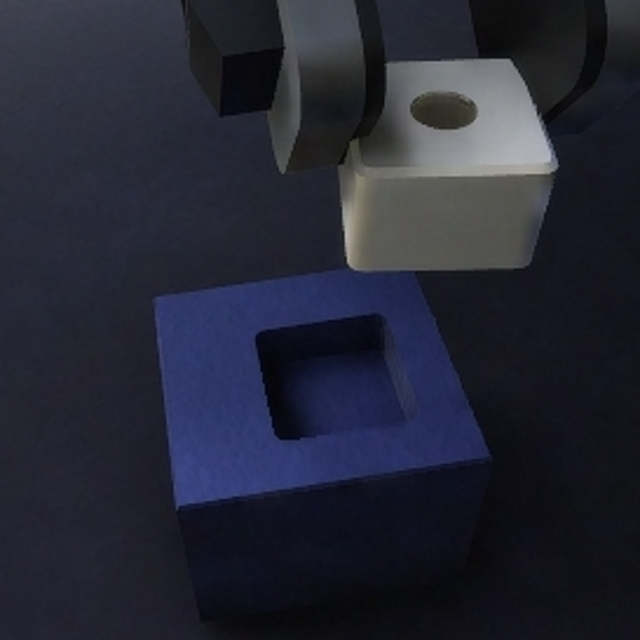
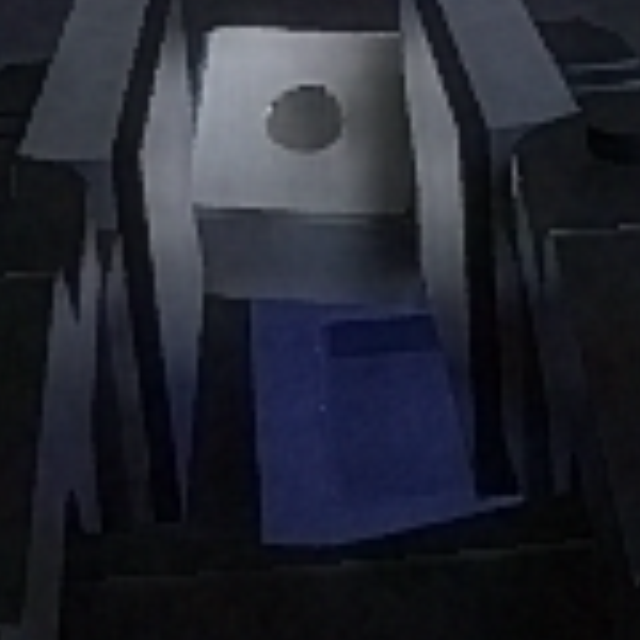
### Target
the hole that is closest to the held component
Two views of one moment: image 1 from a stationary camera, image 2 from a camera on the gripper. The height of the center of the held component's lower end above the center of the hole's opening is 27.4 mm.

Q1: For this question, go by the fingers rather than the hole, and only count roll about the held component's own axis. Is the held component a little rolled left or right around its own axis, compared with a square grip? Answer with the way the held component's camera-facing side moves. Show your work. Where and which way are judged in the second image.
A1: Across its bottom, its midline runs from [207, 204] to [425, 215]
Square in the fingers, that would run from [206, 219] to [424, 200]
So it's rolled about 9° left
Final answer: left
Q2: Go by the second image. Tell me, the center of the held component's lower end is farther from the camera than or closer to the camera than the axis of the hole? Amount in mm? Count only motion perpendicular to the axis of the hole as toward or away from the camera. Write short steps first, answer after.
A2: The second image: bottom at [315, 210], hole at [423, 402]
The first image: bottom at [427, 213], hole at [333, 373]
Let g be the gap along the axis, d the offset away from the second image's camera, and s the offset to the right in the second image
s ≈ -8.2 mm
In the second image it looks 14.4 mm out along the axis: 0.43 g + 0.9 d + 0.05 s = 14.4
In the first image it looks 15.8 mm out along the axis: 0.63 g - 0.77 d - 0.14 s = 15.8
Solving: g = 27.4 mm, d = 3.4 mm
Final answer: farther, 3.4 mm
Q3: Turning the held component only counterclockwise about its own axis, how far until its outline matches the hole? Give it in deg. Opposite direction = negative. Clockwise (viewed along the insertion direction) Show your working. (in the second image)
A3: Across its bottom, its midline runs from [207, 204] to [425, 215]
Matched to the hole, that would run from [206, 219] to [424, 200]
So it's rolled about 9° clockwise
Final answer: 9
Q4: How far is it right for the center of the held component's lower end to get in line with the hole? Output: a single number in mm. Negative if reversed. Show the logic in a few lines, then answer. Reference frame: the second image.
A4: Bottom at [315, 210], hole at [423, 402]
Gap along the axis ≈ 27.4 mm
Pushed straight in, it lands at [327, 371]
Its miss has a component of 94.6 px left
Scale that way ≈ 11.51 px/mm
Offset = 94.6 / 11.51 = 8.2 mm
Final answer: 8.2
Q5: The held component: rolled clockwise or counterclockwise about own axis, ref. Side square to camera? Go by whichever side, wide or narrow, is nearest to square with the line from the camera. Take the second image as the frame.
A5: clockwise
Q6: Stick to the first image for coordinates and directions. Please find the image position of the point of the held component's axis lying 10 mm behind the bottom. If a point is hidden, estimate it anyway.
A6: [440, 128]
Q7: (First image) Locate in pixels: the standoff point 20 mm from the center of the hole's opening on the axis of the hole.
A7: [336, 254]
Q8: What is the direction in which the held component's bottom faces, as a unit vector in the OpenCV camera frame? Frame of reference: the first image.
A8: [0.06, 0.67, 0.74]
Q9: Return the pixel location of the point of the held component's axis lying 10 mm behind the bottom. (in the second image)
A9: [307, 134]
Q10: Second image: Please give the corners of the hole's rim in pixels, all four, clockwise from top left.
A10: [315, 323], [510, 306], [535, 484], [330, 502]
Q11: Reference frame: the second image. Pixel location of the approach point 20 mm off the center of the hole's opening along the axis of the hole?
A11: [425, 291]
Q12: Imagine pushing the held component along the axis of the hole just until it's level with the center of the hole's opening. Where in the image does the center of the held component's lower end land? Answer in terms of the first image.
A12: [405, 387]
